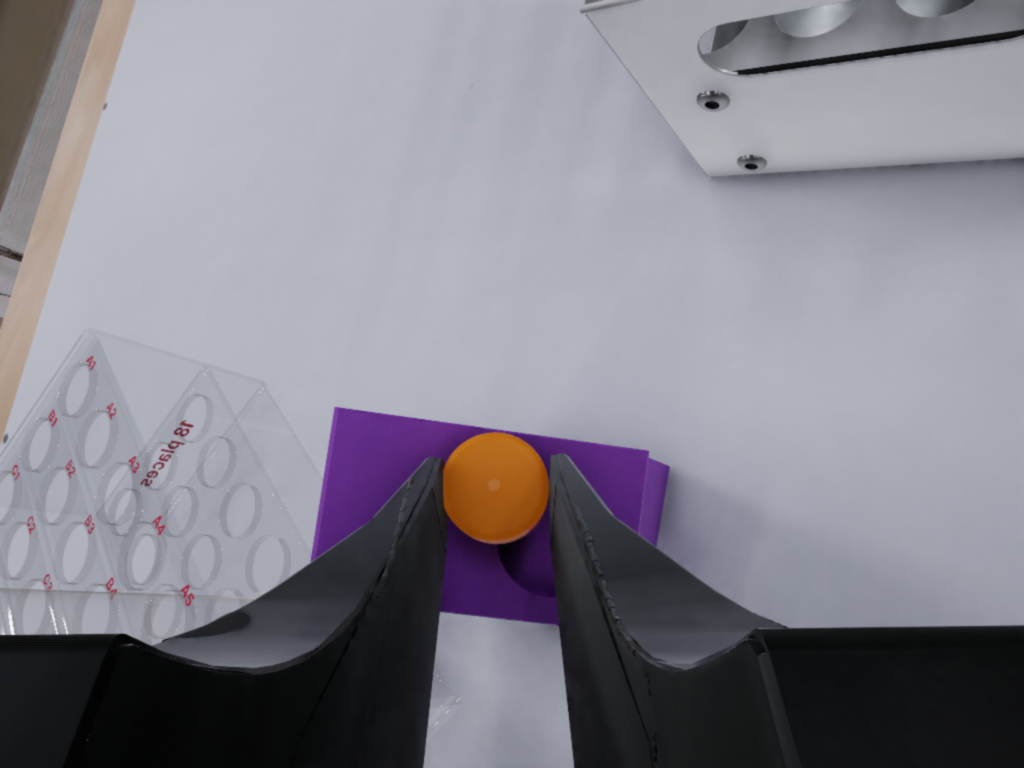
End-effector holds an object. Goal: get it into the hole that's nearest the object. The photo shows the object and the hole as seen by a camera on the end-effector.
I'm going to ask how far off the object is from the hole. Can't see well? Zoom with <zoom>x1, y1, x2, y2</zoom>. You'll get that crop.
<zoom>280, 320, 660, 700</zoom>
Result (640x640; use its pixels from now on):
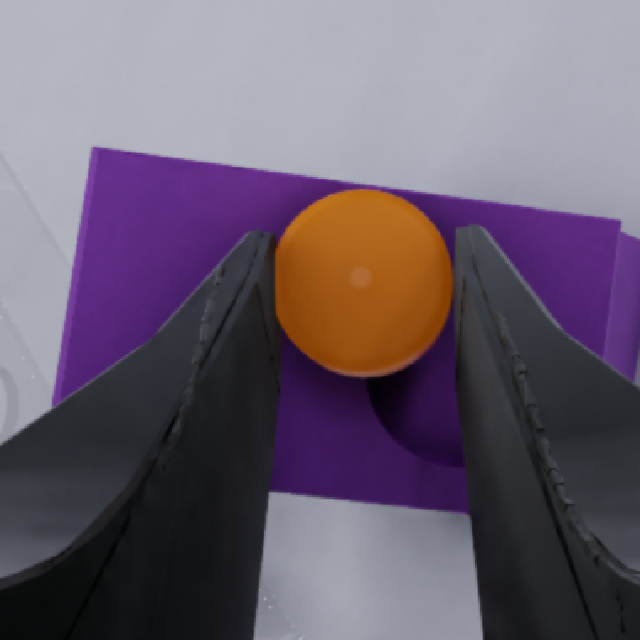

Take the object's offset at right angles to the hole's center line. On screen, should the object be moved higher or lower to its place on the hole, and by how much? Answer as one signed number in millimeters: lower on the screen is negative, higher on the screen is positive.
-10 mm

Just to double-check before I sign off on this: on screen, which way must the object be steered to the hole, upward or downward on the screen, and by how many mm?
Downward, 10 mm

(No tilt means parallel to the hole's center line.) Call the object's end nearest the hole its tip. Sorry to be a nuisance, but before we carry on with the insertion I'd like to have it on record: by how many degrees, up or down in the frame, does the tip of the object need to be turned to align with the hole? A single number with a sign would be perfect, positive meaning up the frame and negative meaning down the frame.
+11°

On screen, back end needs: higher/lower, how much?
Lower, 11°

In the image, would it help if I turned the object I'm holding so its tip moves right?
No

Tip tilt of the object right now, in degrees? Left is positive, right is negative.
-8°

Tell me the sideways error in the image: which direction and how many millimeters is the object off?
Left, 12 mm

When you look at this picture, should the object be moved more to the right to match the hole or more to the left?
right

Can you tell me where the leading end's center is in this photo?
[365, 288]

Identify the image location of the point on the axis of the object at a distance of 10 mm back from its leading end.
[360, 278]

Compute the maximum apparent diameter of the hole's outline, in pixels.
194

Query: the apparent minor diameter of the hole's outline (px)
188

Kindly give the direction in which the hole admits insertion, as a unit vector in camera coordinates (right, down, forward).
[-0.10, 0.06, 0.99]

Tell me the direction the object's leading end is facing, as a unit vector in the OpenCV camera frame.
[0.03, 0.25, 0.97]

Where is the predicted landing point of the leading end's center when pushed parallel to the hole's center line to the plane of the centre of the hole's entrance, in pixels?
[363, 286]
